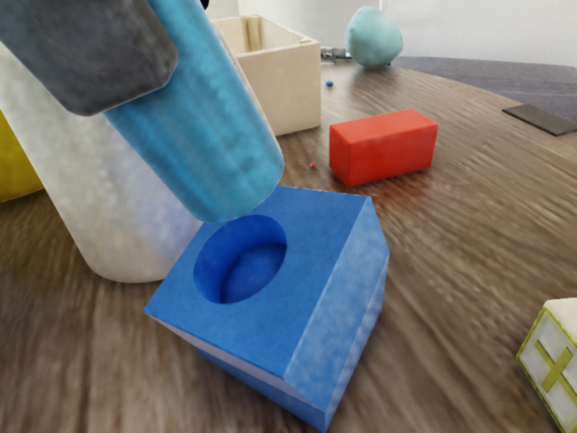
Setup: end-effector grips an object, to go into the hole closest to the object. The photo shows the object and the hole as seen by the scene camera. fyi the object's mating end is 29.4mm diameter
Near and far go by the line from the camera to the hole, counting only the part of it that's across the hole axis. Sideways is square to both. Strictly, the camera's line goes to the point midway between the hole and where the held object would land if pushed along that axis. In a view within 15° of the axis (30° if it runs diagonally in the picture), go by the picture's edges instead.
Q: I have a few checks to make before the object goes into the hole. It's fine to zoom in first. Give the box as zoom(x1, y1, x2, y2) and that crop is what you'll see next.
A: zoom(100, 70, 450, 420)
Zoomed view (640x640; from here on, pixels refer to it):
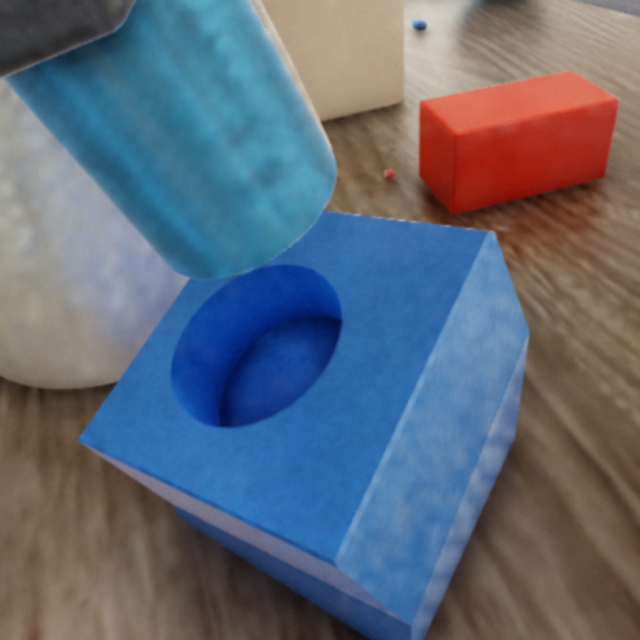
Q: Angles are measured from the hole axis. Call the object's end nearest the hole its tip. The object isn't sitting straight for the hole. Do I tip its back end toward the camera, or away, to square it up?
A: Toward
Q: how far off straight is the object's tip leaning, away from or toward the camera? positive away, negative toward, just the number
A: -2°
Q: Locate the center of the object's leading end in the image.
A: (248, 204)
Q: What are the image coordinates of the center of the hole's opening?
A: (253, 339)
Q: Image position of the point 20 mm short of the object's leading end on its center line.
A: (173, 97)
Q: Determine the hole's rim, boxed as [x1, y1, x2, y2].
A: [171, 264, 341, 427]
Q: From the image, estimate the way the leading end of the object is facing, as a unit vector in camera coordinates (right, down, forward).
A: [0.39, 0.63, 0.67]
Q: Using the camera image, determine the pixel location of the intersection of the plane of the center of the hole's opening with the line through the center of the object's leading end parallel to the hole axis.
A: (312, 294)
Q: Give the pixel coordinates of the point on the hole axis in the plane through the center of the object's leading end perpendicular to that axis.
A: (179, 255)
